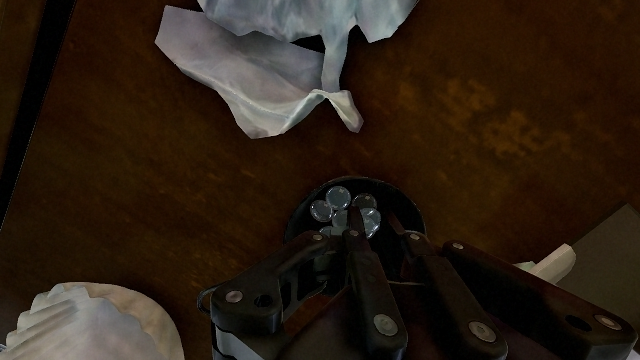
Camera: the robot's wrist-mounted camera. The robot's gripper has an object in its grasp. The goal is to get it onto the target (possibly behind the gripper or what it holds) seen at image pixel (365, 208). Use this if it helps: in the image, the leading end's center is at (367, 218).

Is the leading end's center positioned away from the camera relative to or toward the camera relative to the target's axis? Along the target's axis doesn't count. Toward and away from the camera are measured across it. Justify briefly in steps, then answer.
Leading end at (367, 218), target at (365, 208)
Gap along the axis ≈ 12.1 mm
Pushed straight on, it lands at (365, 211)
Its miss has a component of 3.0 px away from the camera
Scale that way ≈ 1.25 px/mm
Offset = 3.0 / 1.25 = 2.4 mm
Final answer: away

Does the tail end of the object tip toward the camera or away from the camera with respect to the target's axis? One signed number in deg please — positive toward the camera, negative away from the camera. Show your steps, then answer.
Leading end at (367, 218)
10 mm back along its center line: (369, 226)
If it were straight, that would be at (369, 224)
The difference has a component of 1.3 px away from the camera
At about 1.39 px/mm, that's 1.3 / 1.39 = 0.9 mm
Its tail end leans asin(0.9 / 10) = 5° that way, so its leading end points toward the camera
Final answer: -5
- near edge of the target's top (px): (362, 201)
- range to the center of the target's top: 18.4 cm
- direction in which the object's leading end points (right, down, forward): [0.04, -0.37, 0.93]
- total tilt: 5 degrees
